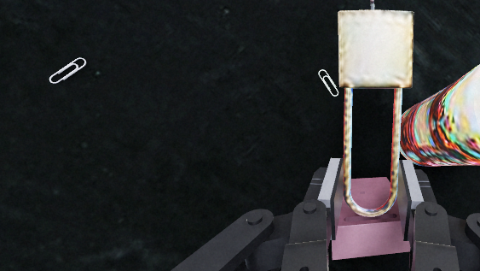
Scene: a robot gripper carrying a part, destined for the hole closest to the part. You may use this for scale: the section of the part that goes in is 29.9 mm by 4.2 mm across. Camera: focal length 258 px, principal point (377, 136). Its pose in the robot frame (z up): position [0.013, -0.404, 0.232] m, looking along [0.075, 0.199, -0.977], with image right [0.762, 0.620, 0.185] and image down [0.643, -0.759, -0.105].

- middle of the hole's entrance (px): (370, 217)
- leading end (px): (370, 216)
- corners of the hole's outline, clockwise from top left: (343, 217), (395, 213), (398, 217), (343, 222)
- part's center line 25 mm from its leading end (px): (370, 172)
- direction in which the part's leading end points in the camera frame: [0.00, 0.99, 0.14]
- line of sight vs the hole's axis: 62°
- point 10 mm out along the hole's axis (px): (370, 201)
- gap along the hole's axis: 3 mm
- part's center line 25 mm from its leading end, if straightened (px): (370, 173)
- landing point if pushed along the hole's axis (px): (370, 222)
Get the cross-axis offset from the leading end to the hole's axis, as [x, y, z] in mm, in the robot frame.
[-0.1, 1.9, -5.1]
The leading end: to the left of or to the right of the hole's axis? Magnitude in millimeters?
0 mm
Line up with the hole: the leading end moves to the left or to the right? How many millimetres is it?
0 mm
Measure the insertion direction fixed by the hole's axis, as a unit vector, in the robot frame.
[0.64, -0.72, -0.28]
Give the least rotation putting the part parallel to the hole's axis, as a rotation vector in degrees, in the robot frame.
[2, 1, 0]
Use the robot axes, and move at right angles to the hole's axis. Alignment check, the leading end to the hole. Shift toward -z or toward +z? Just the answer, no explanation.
-z
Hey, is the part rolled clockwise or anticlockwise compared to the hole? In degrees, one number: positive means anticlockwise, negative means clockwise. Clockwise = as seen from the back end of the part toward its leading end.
-10
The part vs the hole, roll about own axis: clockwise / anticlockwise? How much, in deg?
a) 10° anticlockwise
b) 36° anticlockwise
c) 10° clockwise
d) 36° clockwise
c
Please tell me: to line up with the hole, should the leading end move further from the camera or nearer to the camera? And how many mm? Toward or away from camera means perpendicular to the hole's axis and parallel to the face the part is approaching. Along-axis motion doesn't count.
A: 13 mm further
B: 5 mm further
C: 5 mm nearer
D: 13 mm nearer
B
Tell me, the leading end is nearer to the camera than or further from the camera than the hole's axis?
nearer
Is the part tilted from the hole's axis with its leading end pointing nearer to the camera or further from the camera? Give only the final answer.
nearer
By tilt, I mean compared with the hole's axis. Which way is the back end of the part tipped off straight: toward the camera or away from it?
The back end is tipped away from the camera.
